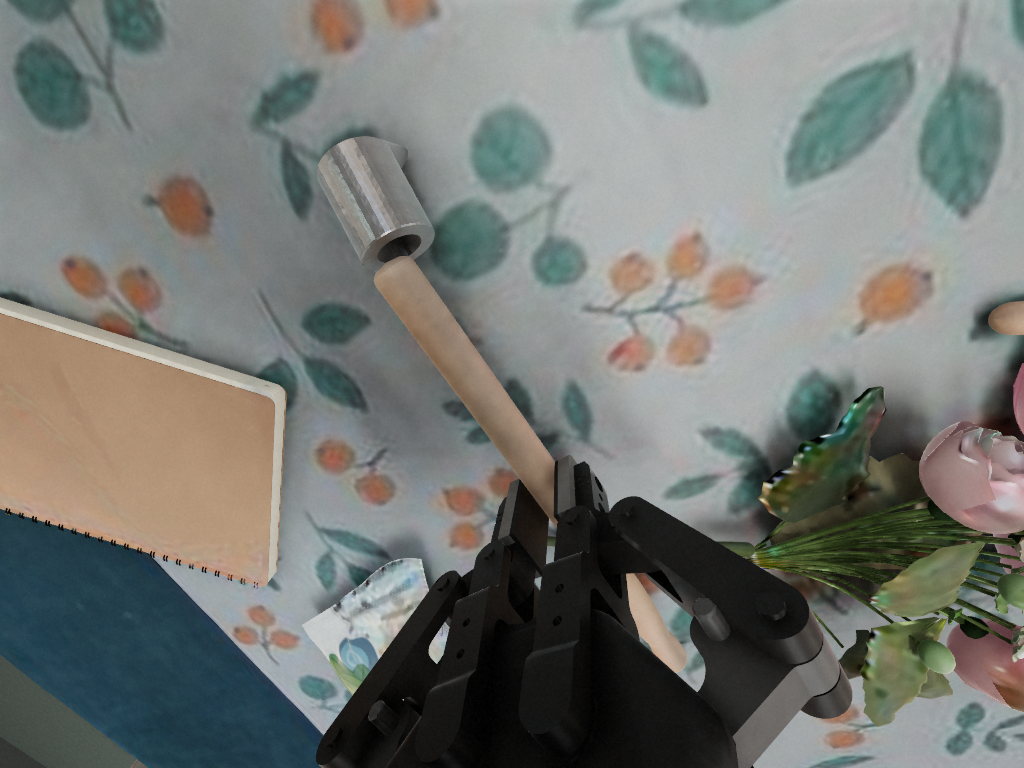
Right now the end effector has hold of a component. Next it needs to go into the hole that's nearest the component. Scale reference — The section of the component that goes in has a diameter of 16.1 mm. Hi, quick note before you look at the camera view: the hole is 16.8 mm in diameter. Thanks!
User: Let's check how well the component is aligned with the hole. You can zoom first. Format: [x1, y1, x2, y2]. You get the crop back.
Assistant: [310, 200, 490, 380]
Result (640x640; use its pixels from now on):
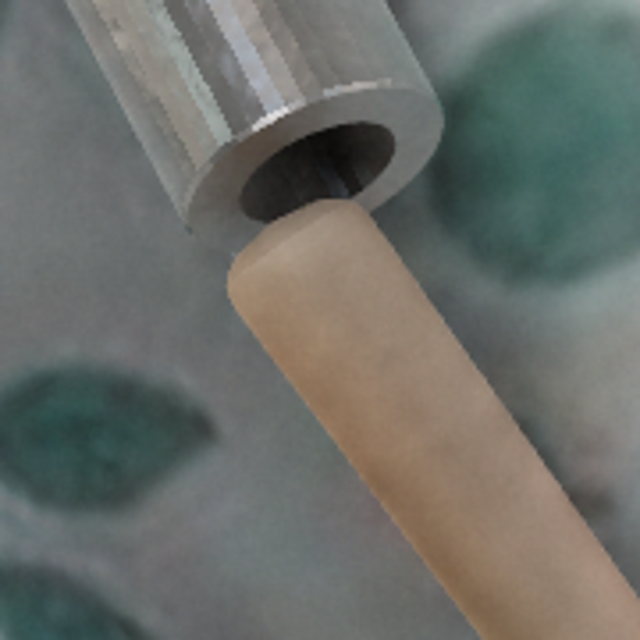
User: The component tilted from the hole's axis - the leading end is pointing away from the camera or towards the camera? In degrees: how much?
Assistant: 19° towards
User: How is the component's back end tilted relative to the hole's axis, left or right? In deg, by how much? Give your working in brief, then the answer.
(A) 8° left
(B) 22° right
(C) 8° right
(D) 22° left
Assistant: Leading end at (273, 221)
30 mm back along its center line: (455, 473)
If it were straight, that would be at (416, 488)
The difference has a component of 40.8 px right
At about 10.01 px/mm, that's 40.8 / 10.01 = 4.1 mm
Its back end leans asin(4.1 / 30) = 8° that way, so its leading end points left
Final answer: C
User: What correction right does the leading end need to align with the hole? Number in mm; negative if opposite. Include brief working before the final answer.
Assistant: Leading end at (273, 221), hole at (319, 174)
Gap along the axis ≈ 3.2 mm
Pushed straight in, it lands at (258, 193)
Its miss has a component of 62.4 px left
Scale that way ≈ 10.16 px/mm
Offset = 62.4 / 10.16 = 6.1 mm
Final answer: 6.1
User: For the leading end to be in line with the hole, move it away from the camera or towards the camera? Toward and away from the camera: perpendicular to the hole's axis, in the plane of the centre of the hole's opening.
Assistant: away
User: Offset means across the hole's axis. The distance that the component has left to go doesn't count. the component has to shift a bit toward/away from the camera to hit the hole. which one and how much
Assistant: away, 2.0 mm
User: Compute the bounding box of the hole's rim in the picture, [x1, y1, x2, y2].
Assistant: [239, 122, 395, 223]
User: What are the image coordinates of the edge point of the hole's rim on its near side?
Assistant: (301, 137)
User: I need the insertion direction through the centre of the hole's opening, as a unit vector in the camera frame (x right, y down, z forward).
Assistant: [-0.48, -0.88, 0.05]
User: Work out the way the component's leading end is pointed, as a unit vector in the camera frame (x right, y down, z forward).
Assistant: [-0.54, -0.79, -0.29]
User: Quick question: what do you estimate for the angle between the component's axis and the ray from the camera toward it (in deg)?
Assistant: 85
